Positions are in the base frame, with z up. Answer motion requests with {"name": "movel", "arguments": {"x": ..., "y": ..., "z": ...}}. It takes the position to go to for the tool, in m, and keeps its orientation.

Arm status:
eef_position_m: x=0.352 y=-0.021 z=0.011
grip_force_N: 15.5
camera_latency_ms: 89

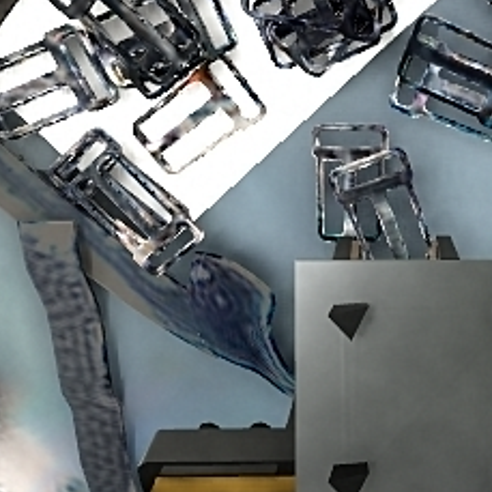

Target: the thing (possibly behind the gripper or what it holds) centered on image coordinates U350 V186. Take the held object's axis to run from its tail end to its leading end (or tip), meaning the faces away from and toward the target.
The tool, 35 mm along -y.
{"name": "movel", "arguments": {"x": 0.352, "y": -0.056, "z": 0.011}}
